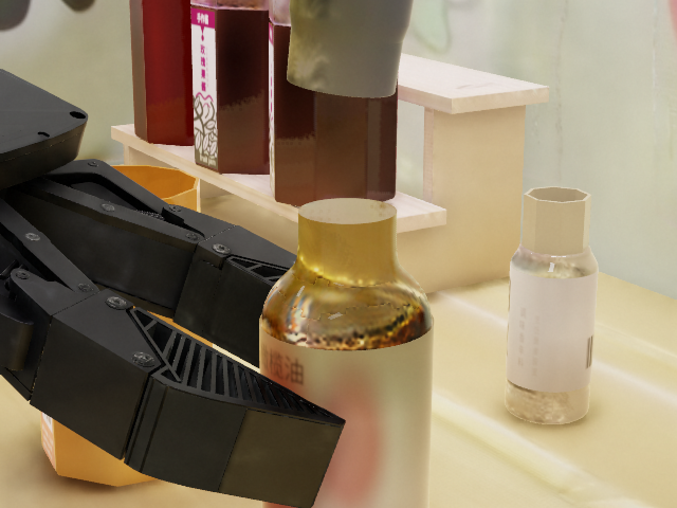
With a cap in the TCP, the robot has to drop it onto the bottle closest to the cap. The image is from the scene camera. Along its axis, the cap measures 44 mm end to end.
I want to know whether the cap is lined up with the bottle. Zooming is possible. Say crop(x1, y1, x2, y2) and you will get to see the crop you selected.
crop(190, 0, 540, 350)
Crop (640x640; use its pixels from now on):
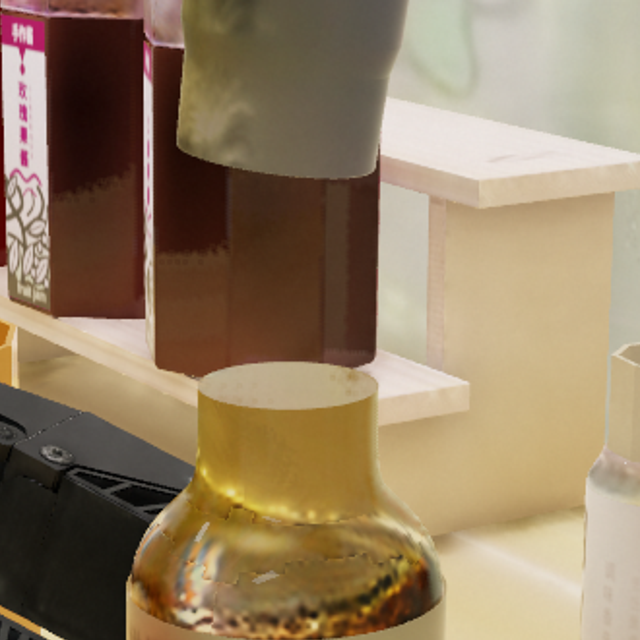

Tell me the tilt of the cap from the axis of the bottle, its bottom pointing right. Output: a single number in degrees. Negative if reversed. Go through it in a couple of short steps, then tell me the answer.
Bottom at [275, 157]
20 mm back along its center line: [295, 7]
If it were straight, that would be at [276, 6]
The difference has a component of 19.0 px right
At about 7.64 px/mm, that's 19.0 / 7.64 = 2.5 mm
Its top leans asin(2.5 / 20) = 7° that way, so its bottom points left
So: -7

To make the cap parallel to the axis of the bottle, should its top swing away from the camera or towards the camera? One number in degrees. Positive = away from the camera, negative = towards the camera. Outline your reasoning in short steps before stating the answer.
If it were straight, the cap would be seen about 80° from end-on
It's seen about 80° from end-on
Its top leans 80 - 80 = 0°
So: 0

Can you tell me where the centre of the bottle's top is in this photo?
[288, 384]

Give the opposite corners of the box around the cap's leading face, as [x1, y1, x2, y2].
[176, 136, 374, 179]

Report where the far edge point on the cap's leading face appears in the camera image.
[275, 140]

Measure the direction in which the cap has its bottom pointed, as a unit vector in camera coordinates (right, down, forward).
[-0.13, 0.95, 0.29]

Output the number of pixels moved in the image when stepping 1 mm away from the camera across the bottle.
1.9

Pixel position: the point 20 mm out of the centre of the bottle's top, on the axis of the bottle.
[289, 241]

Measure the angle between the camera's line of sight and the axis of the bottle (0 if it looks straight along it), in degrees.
75

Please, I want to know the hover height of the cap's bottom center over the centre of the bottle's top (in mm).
31.5

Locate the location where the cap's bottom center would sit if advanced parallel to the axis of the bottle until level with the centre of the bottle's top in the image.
[274, 385]

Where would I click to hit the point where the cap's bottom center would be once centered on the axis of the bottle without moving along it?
[289, 157]
